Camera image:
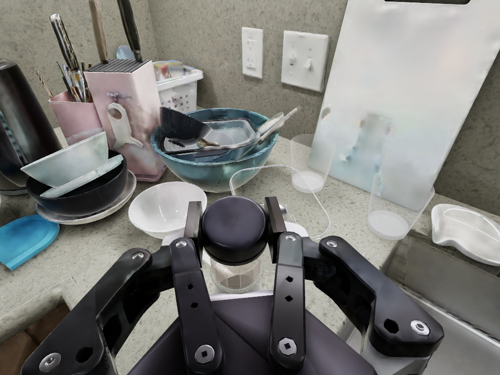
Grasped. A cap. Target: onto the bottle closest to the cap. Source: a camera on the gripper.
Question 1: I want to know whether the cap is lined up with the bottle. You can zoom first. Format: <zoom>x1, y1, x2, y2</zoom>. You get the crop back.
<zoom>170, 190, 310, 330</zoom>
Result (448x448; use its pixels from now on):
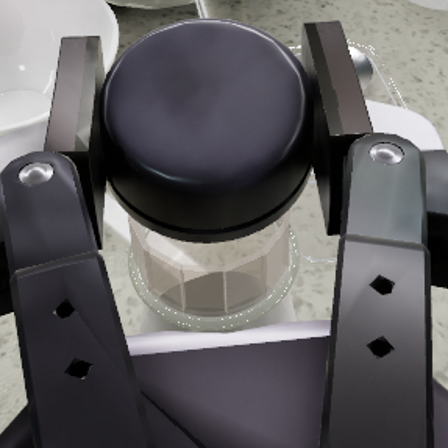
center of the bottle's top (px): (210, 203)
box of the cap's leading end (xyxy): [102, 64, 313, 244]
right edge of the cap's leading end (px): (313, 141)
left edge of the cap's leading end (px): (101, 153)
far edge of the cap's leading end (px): (204, 63)
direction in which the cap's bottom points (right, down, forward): [-0.02, 0.68, 0.74]
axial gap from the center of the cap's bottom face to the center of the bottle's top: 24.0 mm
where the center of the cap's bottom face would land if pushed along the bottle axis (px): (213, 226)
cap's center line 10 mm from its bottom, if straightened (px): (206, 110)
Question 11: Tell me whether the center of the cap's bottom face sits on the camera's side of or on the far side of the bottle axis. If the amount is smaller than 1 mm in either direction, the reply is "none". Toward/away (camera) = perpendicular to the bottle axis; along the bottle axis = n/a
camera's side
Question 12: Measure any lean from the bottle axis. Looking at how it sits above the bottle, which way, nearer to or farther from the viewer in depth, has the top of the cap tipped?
Toward the viewer
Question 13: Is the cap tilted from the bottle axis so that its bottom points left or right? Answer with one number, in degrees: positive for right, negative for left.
-1
